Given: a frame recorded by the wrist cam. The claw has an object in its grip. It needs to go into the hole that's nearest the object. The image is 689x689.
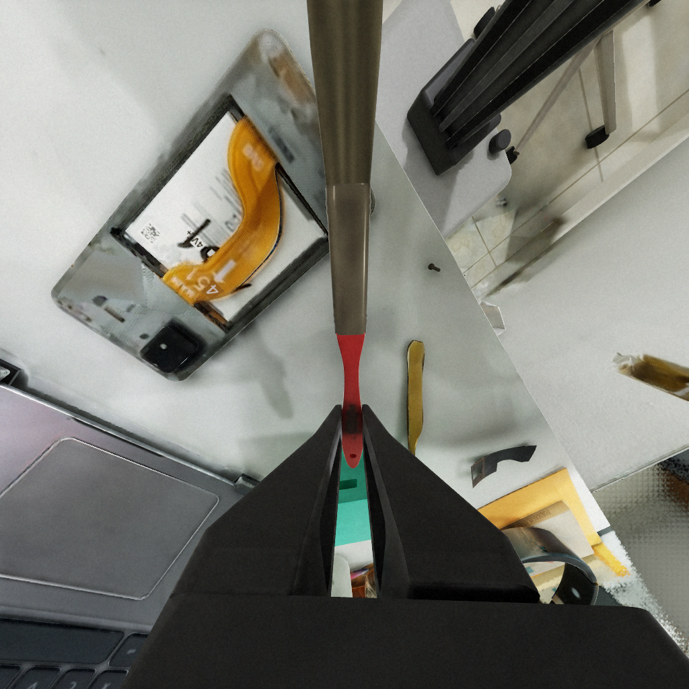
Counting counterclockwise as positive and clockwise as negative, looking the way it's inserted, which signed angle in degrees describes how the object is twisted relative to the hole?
-8°

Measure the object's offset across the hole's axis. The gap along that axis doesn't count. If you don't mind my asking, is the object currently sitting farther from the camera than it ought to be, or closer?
farther

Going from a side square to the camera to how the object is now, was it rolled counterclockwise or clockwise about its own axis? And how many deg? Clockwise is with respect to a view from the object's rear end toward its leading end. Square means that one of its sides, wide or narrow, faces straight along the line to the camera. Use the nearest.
Counterclockwise, 1°

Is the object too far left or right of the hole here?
right

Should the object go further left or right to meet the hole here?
left

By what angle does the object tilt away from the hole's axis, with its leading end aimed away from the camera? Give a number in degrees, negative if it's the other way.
8

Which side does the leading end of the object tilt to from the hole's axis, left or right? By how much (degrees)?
0°
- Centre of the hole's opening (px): (347, 484)
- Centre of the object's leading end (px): (352, 464)
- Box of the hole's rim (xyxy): [337, 478, 358, 490]
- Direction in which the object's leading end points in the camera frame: [0.03, 0.85, 0.52]
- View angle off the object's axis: 28°
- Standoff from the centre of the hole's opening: 16.5 mm
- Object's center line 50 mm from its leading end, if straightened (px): (351, 402)
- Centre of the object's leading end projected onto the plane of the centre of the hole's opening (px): (353, 481)
